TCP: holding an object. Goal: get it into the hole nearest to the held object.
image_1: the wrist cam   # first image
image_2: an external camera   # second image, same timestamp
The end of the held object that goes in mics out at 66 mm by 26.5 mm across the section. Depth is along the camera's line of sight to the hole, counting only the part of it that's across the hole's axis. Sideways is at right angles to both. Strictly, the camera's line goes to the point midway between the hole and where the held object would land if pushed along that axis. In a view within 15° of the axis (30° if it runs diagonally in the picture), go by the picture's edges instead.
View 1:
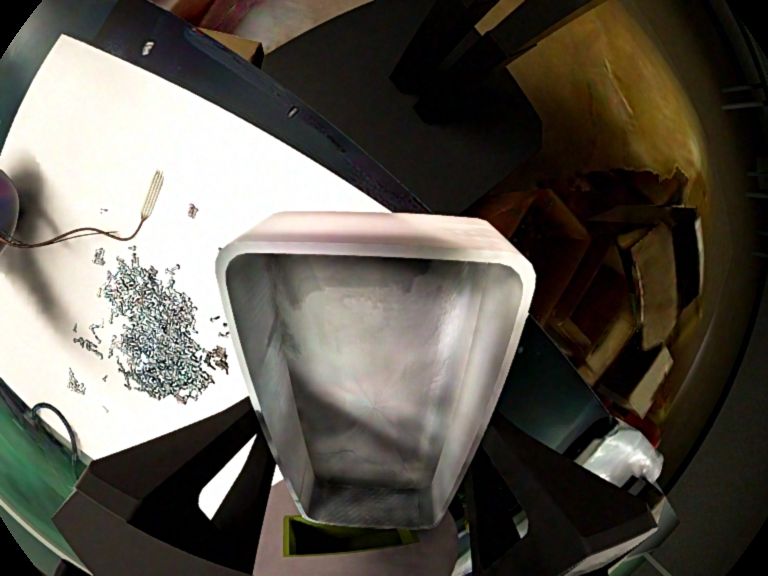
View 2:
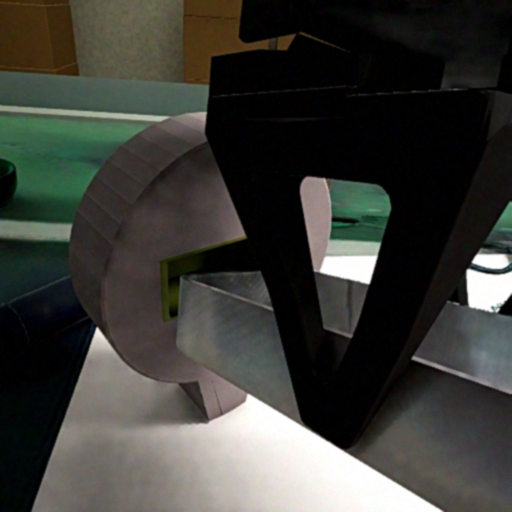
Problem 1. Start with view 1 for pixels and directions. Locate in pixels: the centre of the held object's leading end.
(371, 506)
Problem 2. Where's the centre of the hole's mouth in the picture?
(348, 531)
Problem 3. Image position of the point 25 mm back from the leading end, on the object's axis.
(371, 486)
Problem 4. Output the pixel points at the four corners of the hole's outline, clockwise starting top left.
(288, 517), (400, 506), (413, 541), (289, 554)
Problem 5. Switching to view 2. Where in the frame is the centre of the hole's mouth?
(235, 268)
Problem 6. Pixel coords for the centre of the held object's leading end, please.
(242, 302)
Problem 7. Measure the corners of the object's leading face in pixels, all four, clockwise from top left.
(179, 275), (298, 267), (292, 324), (175, 345)
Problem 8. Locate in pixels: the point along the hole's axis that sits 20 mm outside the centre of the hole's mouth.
(262, 289)
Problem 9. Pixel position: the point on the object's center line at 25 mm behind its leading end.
(285, 319)
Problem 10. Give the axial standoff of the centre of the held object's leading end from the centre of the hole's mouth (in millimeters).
23 mm
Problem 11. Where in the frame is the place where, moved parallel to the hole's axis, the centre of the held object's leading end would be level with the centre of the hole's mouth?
(210, 276)
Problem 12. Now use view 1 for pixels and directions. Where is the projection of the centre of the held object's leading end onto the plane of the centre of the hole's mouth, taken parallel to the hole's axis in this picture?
(371, 529)
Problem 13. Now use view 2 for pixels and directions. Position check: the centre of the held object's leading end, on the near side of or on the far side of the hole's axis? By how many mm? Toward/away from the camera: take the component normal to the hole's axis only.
near side, 9 mm
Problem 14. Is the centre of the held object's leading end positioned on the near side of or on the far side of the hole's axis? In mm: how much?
near side, 9 mm
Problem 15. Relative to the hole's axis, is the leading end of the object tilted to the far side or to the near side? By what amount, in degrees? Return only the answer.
far side, 9°
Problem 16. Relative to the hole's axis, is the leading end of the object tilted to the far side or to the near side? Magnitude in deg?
far side, 9°
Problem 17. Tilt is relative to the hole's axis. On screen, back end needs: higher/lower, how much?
Lower, 13°
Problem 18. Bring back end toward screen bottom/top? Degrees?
Toward screen bottom, 13°
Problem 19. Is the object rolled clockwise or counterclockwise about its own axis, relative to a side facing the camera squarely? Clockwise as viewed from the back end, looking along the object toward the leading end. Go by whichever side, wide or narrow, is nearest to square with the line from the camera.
counterclockwise
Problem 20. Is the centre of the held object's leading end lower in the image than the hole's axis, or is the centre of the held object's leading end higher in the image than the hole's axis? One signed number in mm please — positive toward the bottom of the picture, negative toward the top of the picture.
9
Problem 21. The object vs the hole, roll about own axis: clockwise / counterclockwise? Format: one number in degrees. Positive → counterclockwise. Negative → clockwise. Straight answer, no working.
-14
